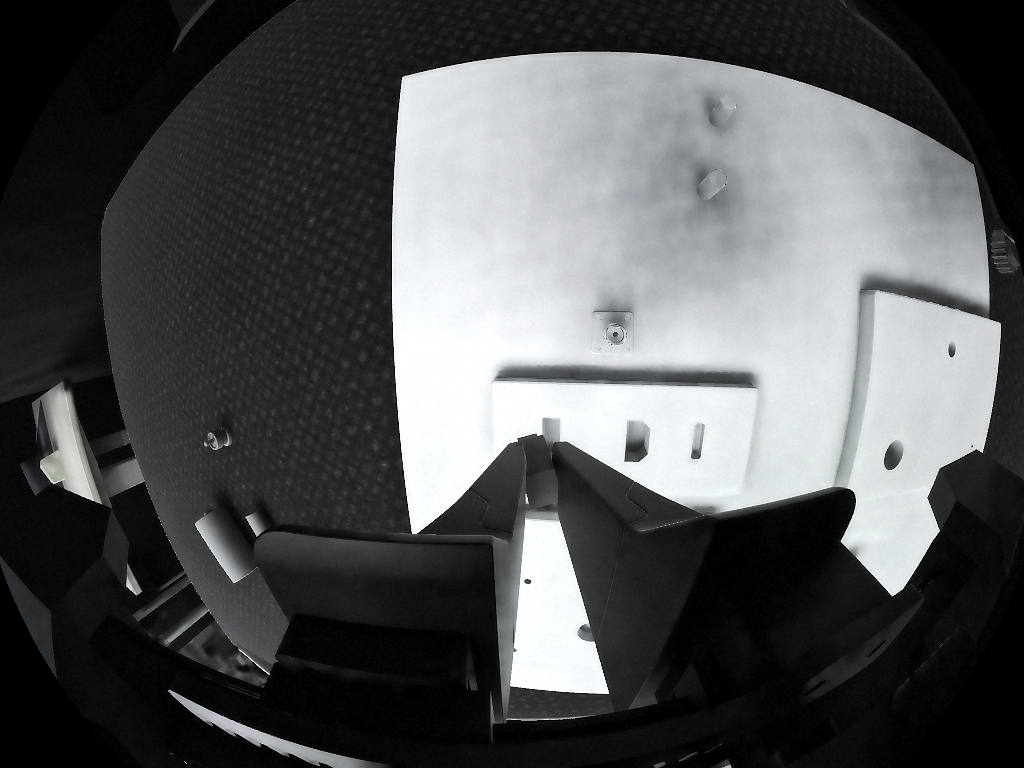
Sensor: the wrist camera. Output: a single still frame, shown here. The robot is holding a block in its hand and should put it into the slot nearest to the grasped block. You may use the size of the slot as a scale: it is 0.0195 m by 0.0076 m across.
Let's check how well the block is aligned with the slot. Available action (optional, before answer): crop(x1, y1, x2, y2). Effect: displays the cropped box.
crop(470, 360, 620, 510)
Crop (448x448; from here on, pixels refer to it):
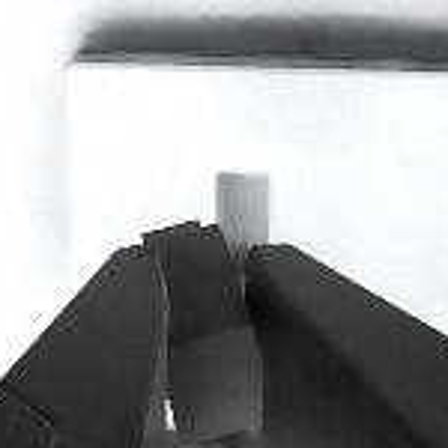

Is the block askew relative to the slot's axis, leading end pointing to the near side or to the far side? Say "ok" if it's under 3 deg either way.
far side

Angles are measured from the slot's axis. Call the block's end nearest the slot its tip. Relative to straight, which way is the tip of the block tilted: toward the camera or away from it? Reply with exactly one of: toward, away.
away

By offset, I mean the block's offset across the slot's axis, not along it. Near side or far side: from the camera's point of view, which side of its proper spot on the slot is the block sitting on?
Near side

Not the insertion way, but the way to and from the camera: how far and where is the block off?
4 mm too close to the camera

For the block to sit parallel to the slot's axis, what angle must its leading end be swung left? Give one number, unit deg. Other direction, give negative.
-11.1

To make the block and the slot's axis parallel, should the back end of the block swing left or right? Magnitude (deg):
left, 11.1 deg

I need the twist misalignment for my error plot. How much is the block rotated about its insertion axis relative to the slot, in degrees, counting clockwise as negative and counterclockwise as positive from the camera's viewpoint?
14.5°

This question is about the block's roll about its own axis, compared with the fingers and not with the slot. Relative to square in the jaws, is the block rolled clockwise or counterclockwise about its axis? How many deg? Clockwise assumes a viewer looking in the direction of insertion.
counterclockwise, 13.7 deg
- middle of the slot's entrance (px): (242, 237)
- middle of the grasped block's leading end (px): (189, 303)
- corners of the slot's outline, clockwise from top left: (216, 171), (270, 173), (266, 302), (214, 299)
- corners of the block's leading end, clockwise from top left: (140, 233), (197, 218), (236, 370), (181, 385)
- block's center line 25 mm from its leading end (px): (215, 383)
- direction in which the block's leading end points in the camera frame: [-0.04, -0.09, 1.00]
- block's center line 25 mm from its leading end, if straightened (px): (152, 407)
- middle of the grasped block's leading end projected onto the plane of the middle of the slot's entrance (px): (223, 205)
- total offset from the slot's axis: 5 mm
